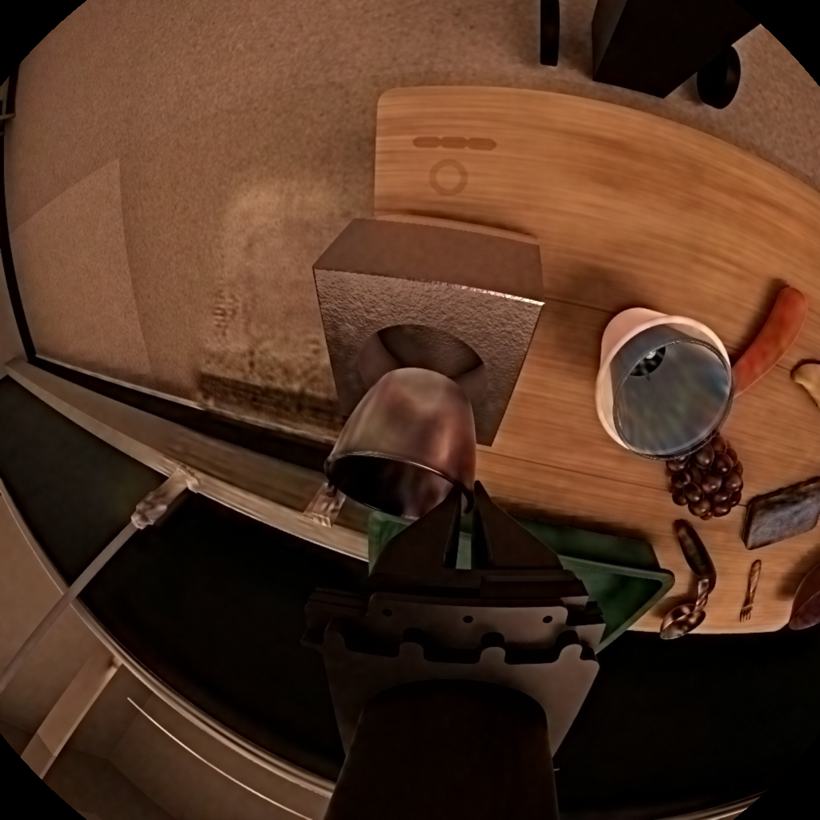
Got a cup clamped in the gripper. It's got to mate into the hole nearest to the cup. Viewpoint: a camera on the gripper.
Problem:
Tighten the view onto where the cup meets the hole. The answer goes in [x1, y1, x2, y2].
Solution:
[230, 250, 530, 550]
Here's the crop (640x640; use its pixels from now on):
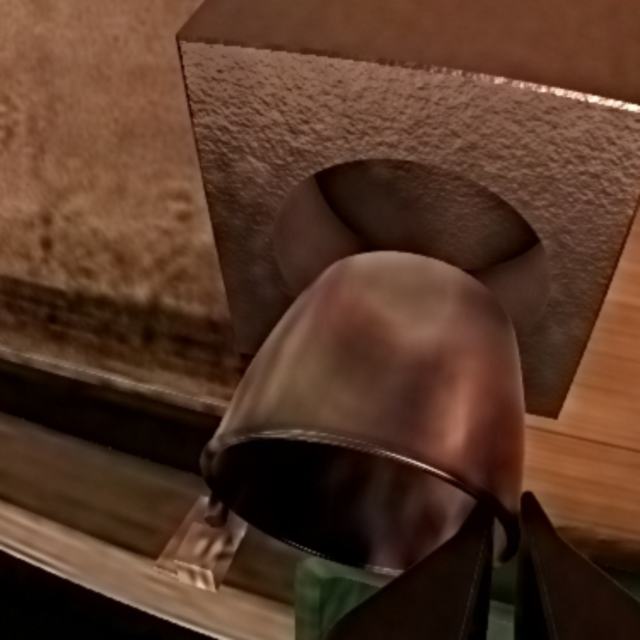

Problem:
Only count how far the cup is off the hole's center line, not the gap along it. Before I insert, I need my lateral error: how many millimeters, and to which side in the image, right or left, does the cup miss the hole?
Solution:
4.2 mm, right

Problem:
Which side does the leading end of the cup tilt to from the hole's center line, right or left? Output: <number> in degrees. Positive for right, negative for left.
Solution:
0.0

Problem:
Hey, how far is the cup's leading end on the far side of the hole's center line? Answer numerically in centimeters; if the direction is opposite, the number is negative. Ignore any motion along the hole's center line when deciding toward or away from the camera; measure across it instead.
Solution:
1.13

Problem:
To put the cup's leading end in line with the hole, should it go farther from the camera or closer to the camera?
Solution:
Closer

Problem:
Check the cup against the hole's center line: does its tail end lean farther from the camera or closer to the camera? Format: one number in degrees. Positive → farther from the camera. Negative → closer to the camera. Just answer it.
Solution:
1.0

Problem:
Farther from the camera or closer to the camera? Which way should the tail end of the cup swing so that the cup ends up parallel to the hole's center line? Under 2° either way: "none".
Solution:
none
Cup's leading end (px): (412, 316)
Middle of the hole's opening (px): (408, 270)
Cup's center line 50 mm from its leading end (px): (363, 489)
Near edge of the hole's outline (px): (436, 166)
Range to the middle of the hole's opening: 19.3 cm
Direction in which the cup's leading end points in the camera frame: [0.24, -0.79, 0.56]
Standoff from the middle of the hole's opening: 0.51 cm
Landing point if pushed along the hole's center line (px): (416, 302)
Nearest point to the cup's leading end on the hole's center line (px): (404, 285)
